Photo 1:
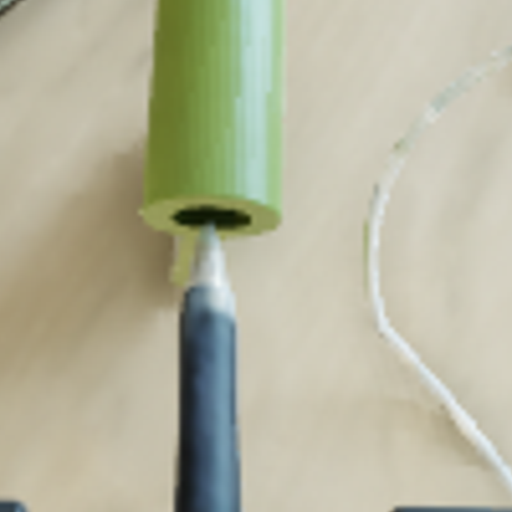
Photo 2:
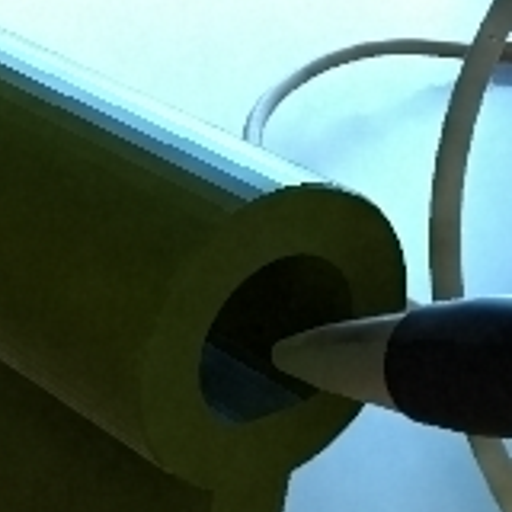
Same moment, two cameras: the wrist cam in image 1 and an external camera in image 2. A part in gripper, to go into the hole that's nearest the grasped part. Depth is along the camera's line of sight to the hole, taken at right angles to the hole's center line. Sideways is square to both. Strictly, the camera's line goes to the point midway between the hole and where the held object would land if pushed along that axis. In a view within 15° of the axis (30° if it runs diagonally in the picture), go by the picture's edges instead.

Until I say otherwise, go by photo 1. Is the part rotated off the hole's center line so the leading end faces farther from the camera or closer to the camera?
Farther
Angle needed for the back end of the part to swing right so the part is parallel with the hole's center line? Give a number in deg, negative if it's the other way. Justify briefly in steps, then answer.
Leading end at (207, 227)
30 mm back along its center line: (205, 367)
If it were straight, that would be at (200, 388)
The difference has a component of 3.6 px right
At about 5.66 px/mm, that's 3.6 / 5.66 = 0.6 mm
Its back end leans asin(0.6 / 30) = 1° that way, so its leading end points left
Final answer: -1
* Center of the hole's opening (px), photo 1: (211, 219)
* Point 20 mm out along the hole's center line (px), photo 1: (207, 323)
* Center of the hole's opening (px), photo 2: (277, 343)
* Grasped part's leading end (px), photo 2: (284, 354)
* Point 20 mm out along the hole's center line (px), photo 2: (460, 447)
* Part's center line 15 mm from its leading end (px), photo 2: (420, 363)
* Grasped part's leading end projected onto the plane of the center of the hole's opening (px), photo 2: (270, 346)
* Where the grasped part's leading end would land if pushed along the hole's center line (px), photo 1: (208, 219)
